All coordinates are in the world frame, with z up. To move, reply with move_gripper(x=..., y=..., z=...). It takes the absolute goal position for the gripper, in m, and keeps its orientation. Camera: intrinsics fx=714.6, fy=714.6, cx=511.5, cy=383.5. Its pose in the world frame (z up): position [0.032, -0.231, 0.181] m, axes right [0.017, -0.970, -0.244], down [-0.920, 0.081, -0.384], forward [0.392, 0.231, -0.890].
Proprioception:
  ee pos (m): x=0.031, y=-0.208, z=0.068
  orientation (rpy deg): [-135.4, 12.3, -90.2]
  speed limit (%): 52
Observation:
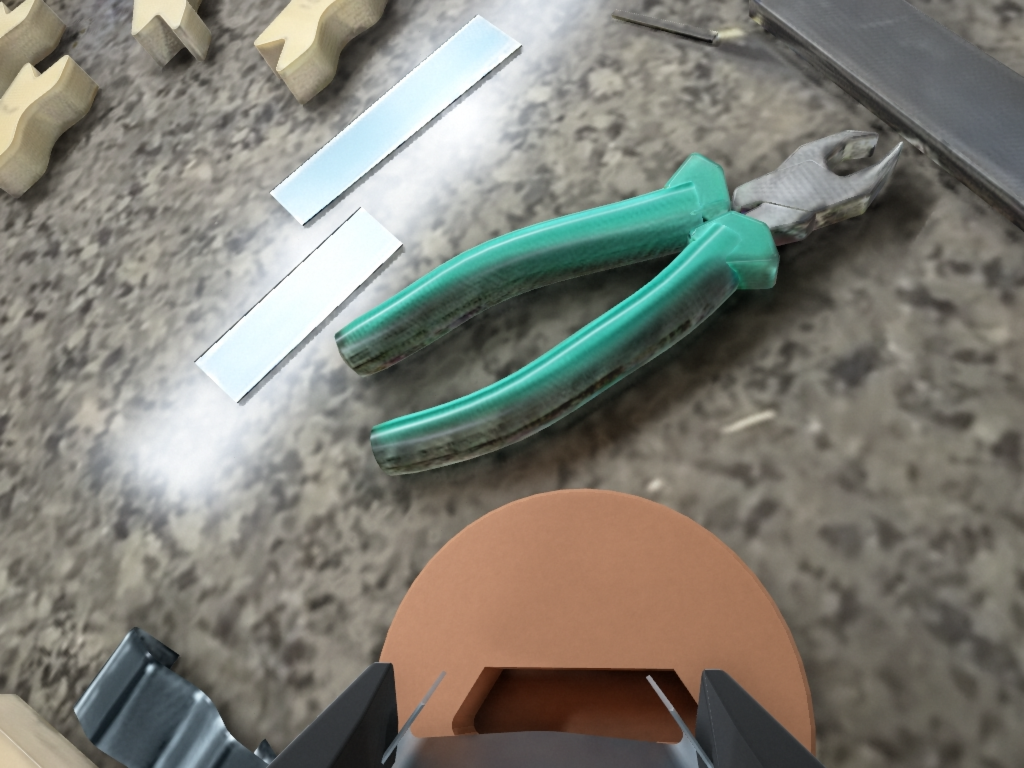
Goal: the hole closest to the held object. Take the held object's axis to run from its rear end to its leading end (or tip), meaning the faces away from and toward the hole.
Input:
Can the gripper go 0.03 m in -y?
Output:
move_gripper(x=0.031, y=-0.238, z=0.068)
